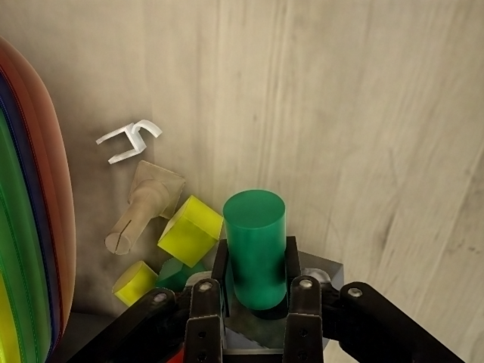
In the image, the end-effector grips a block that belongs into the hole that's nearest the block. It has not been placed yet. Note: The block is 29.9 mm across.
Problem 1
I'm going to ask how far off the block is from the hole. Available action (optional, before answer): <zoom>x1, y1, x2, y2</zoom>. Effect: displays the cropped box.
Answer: <zoom>180, 170, 370, 360</zoom>
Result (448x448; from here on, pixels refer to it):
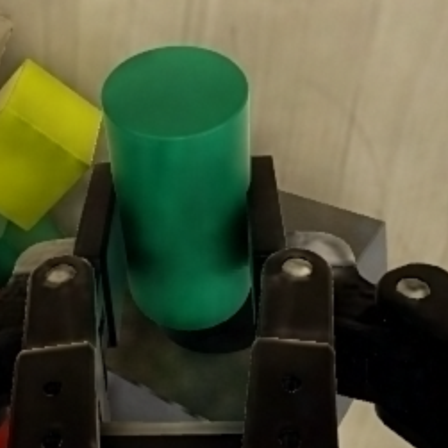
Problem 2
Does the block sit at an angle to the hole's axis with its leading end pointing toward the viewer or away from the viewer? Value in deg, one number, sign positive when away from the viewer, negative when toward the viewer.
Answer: +11
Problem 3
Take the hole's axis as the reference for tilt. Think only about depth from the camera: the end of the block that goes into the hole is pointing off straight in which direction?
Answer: Away from the camera
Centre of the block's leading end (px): (190, 277)
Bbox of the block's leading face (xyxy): [129, 229, 251, 331]
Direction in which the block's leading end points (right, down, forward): [0.09, 0.83, 0.56]
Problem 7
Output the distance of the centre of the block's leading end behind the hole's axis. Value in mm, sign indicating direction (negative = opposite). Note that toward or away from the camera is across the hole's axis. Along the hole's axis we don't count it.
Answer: +4.7
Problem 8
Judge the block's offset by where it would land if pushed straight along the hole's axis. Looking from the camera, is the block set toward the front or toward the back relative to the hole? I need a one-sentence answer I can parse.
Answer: It is set toward the back.
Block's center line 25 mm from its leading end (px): (184, 206)
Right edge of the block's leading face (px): (250, 270)
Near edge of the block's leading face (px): (196, 331)
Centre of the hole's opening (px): (219, 301)
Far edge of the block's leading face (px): (184, 229)
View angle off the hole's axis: 46°
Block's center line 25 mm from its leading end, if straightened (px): (176, 193)
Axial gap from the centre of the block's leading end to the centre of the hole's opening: 4.4 mm
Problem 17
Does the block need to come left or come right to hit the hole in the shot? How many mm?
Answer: Right, 6.1 mm
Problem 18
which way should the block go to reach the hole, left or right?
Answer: right
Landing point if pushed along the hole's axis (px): (192, 290)
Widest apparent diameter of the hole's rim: 133 px
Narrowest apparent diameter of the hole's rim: 97 px
